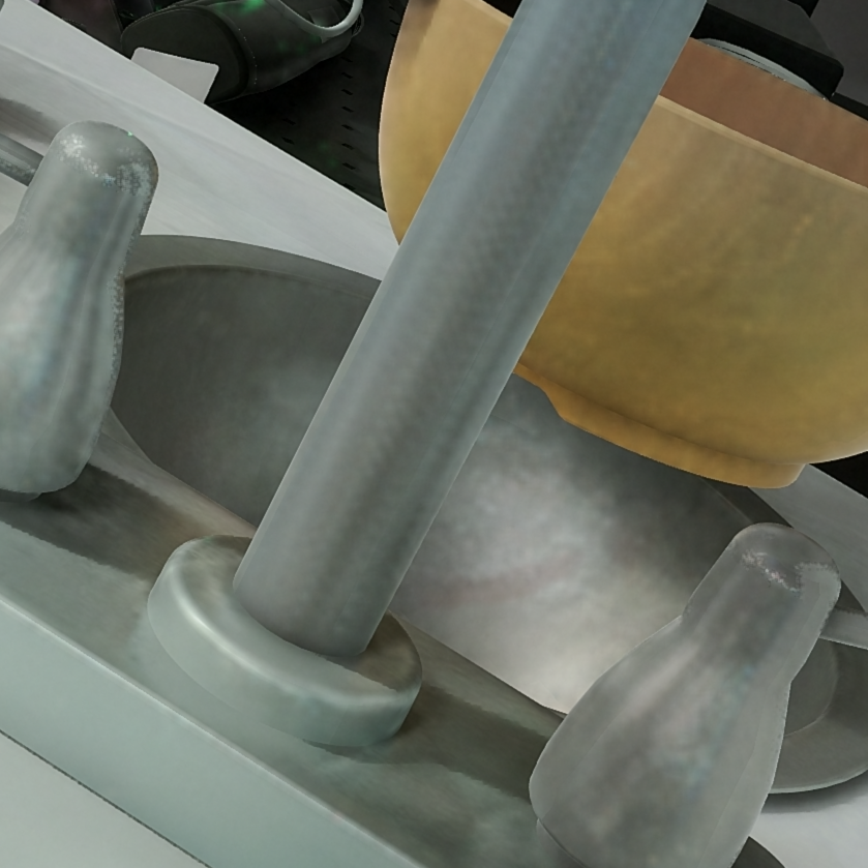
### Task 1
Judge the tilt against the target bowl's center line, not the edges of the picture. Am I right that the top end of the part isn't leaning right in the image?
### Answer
Yes
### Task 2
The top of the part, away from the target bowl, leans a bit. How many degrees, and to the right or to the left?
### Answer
3° to the left
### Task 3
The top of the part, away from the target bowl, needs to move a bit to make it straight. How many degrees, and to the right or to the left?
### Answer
3° to the right
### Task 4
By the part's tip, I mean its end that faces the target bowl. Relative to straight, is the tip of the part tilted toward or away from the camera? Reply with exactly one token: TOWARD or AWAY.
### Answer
TOWARD
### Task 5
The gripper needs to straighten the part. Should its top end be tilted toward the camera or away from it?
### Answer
toward
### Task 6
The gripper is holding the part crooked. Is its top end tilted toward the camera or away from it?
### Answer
away
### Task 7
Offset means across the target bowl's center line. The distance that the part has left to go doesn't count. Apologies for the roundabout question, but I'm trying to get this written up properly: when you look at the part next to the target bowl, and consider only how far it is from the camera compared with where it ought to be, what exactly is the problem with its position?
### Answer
It's too far from the camera
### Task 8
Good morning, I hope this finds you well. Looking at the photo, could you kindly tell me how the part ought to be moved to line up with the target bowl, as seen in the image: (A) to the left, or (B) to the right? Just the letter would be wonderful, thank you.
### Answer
A
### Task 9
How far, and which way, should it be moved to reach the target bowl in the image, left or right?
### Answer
12.1 mm left
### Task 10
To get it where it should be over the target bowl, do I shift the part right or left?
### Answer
left
